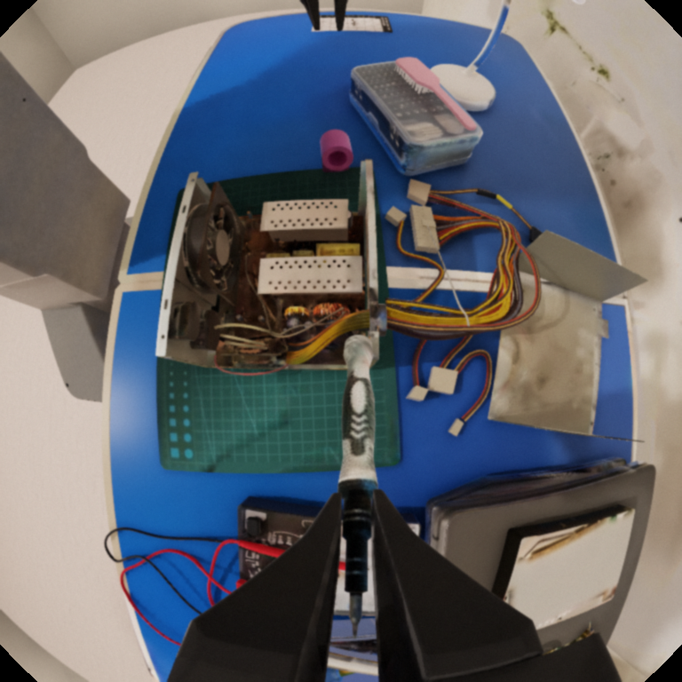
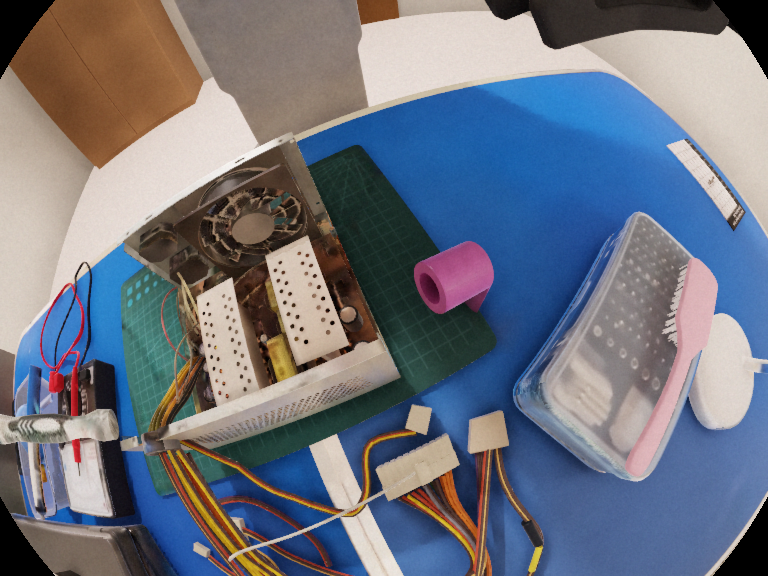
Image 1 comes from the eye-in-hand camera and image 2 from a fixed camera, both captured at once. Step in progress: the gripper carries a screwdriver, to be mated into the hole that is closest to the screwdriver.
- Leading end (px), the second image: [114, 424]
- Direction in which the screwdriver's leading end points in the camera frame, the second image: [0.81, -0.08, 0.58]
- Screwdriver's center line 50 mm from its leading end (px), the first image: [358, 423]
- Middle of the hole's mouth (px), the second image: [429, 288]
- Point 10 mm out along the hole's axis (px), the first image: [338, 165]
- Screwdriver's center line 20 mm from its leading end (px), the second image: [82, 426]
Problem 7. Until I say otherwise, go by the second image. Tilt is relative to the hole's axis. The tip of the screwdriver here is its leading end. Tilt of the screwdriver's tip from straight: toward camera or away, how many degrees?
Away, 20°
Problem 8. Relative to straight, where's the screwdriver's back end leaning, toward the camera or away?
It's leaning toward the camera.
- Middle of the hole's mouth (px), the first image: [337, 158]
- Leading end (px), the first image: [358, 344]
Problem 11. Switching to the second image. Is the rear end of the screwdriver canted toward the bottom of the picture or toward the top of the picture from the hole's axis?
Up
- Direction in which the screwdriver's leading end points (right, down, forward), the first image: [0.04, -0.70, 0.72]
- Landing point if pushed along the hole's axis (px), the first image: [332, 157]
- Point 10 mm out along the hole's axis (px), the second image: [412, 297]
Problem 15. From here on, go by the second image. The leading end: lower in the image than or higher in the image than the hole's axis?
Higher
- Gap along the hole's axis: 172 mm
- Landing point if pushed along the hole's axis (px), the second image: [425, 280]
